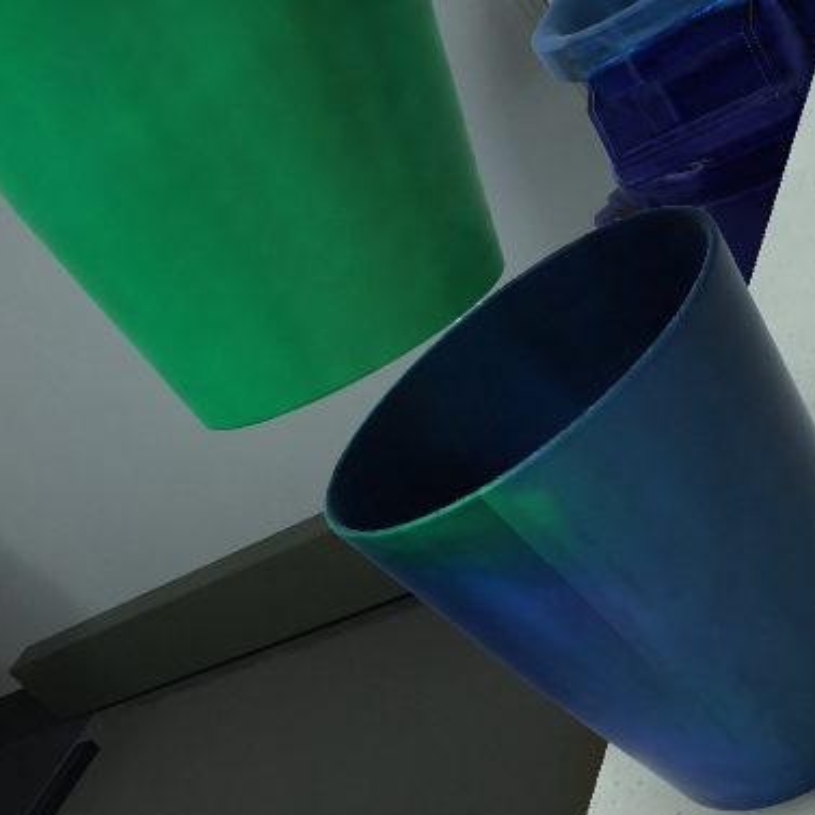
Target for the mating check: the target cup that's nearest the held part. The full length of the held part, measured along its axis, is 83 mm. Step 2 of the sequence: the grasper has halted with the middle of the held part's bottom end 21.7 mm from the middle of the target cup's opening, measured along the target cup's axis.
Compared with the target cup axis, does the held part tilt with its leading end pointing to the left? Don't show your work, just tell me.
Yes
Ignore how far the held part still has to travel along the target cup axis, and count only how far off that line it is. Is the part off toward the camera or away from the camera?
toward the camera
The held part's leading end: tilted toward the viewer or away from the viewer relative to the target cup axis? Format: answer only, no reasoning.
Toward
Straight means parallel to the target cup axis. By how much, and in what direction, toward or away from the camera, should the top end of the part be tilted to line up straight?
2° toward the camera
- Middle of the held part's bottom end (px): (353, 341)
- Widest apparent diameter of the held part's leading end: 344 px
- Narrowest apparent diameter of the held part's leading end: 68 px
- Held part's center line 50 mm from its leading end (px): (185, 32)
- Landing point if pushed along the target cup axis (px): (442, 444)
